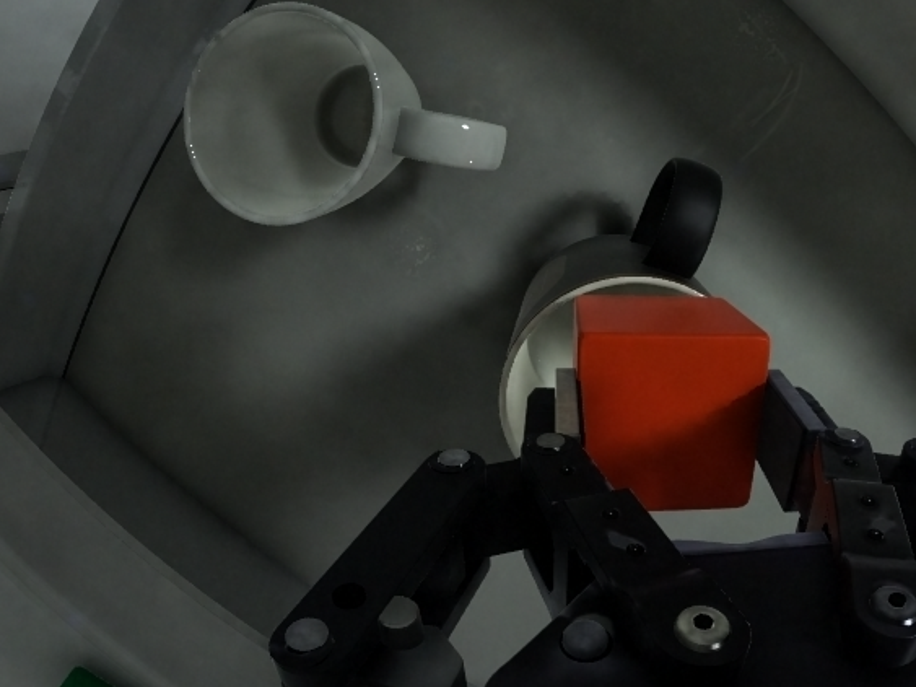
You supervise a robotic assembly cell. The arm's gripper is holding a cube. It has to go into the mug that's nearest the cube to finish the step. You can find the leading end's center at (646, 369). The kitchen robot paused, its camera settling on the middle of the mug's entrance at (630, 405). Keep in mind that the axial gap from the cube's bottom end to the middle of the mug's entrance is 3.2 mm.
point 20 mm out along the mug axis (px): (636, 432)
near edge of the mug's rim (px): (595, 288)
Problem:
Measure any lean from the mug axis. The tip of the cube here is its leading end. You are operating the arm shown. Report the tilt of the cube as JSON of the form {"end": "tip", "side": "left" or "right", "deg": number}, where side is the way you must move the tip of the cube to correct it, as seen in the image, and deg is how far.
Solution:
{"end": "tip", "side": "right", "deg": 2}
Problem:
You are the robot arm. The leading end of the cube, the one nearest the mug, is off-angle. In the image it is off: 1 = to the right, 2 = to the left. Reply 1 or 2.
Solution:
2
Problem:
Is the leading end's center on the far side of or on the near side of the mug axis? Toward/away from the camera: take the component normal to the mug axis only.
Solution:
near side
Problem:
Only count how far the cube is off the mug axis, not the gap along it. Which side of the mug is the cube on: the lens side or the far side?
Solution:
the lens side
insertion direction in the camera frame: [0.01, -0.28, 0.96]
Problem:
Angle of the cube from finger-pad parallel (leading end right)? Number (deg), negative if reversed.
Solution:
0
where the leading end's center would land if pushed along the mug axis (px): (644, 366)
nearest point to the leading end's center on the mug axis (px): (631, 409)
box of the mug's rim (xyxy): [506, 285, 750, 508]
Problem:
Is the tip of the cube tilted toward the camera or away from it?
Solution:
away
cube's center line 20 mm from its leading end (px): (655, 390)
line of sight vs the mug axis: 26 degrees
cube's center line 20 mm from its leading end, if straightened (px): (654, 394)
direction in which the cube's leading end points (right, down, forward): [0.00, -0.22, 0.98]
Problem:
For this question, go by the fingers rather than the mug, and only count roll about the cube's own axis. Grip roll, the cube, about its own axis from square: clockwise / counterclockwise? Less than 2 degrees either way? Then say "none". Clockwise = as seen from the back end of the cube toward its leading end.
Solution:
none
